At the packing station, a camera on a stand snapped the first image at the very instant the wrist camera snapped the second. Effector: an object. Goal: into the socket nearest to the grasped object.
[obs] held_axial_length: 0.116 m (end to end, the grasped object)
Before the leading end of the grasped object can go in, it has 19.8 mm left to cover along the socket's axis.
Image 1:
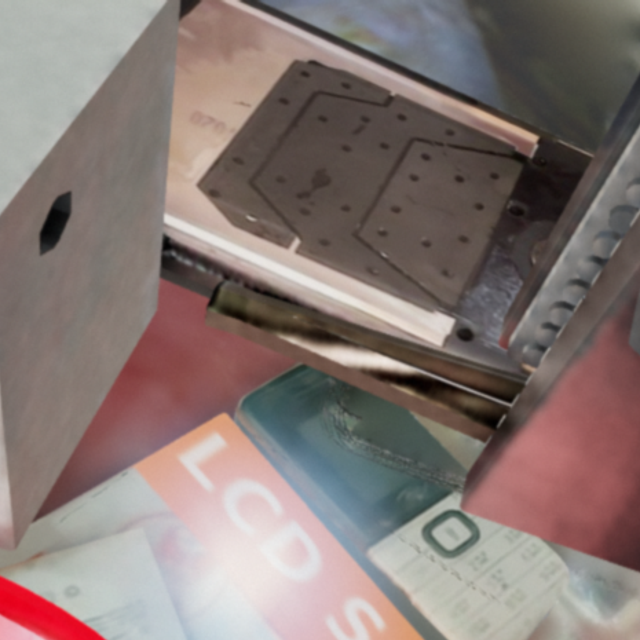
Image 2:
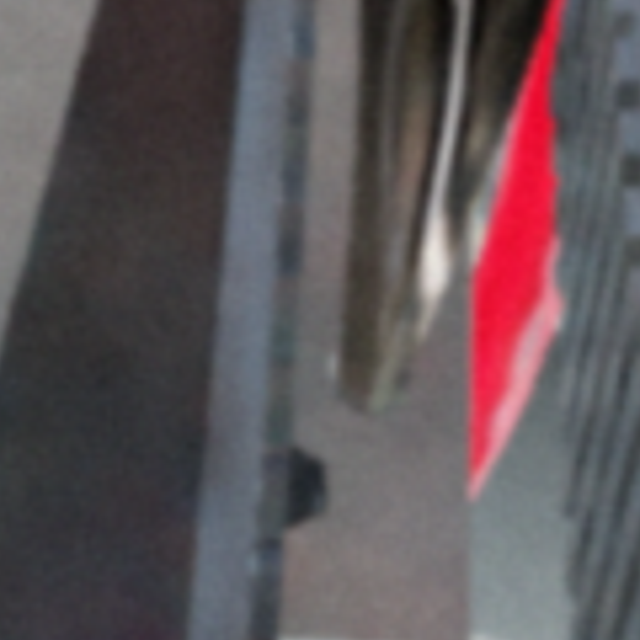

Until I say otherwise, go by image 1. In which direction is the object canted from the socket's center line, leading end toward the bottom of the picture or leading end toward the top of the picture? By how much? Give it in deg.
0°

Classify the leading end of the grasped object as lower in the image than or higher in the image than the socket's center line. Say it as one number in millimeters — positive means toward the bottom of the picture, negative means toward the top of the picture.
+2.3

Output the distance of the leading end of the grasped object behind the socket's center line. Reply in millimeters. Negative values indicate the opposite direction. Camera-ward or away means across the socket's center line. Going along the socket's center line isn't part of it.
-4.8

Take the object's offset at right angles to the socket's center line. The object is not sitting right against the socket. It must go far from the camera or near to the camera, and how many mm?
Far from the camera, by 4.8 mm.

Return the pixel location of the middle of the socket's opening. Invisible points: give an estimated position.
[55, 222]

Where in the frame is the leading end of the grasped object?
[212, 301]

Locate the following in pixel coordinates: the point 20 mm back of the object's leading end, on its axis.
[385, 361]

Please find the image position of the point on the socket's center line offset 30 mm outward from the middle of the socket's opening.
[312, 315]

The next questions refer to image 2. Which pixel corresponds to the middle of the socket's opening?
[274, 485]

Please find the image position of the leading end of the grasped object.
[369, 382]

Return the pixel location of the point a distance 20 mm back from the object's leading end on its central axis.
[400, 210]

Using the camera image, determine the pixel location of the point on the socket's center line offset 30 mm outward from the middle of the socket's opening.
[311, 262]

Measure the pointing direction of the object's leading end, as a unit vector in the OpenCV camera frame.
[-0.10, 0.66, 0.75]

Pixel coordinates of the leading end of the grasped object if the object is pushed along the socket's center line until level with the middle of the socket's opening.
[339, 519]

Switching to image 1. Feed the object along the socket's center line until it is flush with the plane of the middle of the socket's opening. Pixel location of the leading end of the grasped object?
[34, 237]
